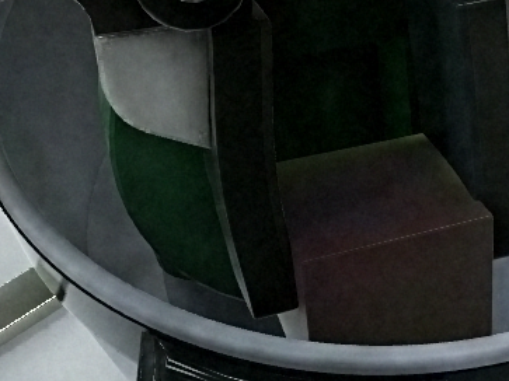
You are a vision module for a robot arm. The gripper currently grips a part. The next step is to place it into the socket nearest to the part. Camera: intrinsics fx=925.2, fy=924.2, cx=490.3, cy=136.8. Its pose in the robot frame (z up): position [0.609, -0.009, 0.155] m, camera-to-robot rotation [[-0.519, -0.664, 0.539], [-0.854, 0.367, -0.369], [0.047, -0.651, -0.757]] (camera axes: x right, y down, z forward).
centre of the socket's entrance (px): [331, 130]
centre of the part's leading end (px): [348, 220]
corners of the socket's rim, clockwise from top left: [233, 67], [403, 35], [416, 184], [260, 223]
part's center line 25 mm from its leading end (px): [404, 318]
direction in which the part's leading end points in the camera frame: [-0.42, -0.43, 0.80]
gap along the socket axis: 8 mm
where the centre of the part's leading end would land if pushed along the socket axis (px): [333, 197]
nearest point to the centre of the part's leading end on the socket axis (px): [347, 150]

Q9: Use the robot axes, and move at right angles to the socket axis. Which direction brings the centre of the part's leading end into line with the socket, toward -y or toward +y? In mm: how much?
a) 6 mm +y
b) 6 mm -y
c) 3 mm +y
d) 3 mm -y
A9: d

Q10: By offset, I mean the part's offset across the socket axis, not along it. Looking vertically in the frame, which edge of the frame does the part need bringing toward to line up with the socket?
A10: The top edge

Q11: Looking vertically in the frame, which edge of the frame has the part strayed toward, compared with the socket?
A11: The bottom edge

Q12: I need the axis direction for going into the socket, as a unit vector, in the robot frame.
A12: [0.91, -0.08, -0.40]

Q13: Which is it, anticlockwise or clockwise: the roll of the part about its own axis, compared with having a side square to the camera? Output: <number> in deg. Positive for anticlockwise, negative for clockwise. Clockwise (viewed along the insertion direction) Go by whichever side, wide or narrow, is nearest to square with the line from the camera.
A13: -21

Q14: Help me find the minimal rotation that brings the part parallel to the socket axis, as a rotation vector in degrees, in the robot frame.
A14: [1, 3, 1]

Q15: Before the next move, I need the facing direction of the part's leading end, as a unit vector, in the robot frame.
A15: [0.93, -0.10, -0.34]

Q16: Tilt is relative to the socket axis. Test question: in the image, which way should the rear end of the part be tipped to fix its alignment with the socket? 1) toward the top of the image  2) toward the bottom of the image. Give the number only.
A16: 1

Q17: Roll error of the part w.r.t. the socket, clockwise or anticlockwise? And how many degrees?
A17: clockwise, 1°

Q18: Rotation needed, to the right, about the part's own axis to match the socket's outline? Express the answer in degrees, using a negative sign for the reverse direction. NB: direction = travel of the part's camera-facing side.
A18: -1

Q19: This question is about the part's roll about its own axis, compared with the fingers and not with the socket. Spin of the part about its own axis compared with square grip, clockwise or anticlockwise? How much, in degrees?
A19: clockwise, 1°

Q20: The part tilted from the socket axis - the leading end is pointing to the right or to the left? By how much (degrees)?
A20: 0°
